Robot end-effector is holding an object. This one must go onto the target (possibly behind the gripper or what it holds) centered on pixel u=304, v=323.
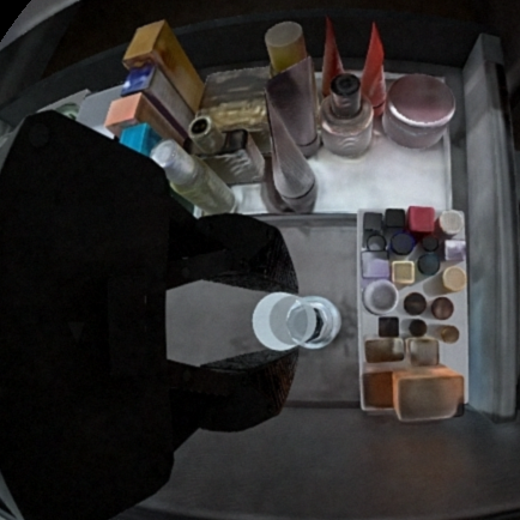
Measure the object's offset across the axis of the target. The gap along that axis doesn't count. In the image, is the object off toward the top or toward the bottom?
Top
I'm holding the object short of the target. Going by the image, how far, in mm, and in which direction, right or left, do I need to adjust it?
6.0 mm, right
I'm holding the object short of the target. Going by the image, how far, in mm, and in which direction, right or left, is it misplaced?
6.0 mm, left
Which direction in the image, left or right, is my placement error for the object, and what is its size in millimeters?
Left, 6.0 mm
